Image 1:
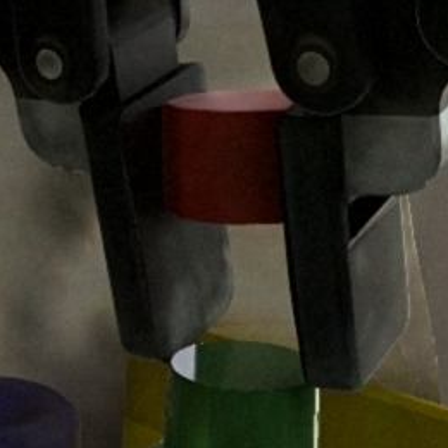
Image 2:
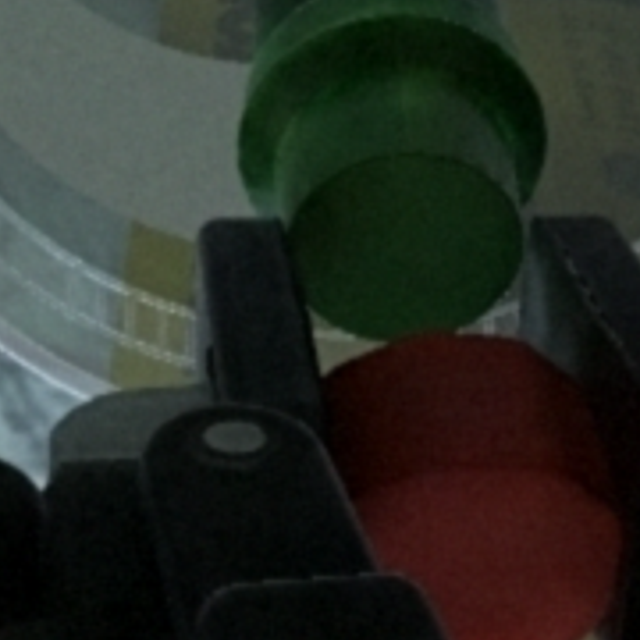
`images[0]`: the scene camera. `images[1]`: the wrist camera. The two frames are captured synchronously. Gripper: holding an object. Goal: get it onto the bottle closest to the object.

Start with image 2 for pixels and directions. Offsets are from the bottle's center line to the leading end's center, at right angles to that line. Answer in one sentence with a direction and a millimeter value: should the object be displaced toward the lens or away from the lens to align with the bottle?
It should be displaced 3.0 mm toward the lens.
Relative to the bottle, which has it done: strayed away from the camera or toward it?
away
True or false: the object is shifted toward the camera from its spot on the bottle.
False
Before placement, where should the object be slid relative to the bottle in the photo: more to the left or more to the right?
It should be slid more to the left.
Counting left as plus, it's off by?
-0.8 mm
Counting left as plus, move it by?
0.8 mm
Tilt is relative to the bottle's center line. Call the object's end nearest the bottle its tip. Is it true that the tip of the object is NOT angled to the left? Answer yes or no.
no
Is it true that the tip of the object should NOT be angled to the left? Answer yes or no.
yes
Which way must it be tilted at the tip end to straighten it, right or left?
right
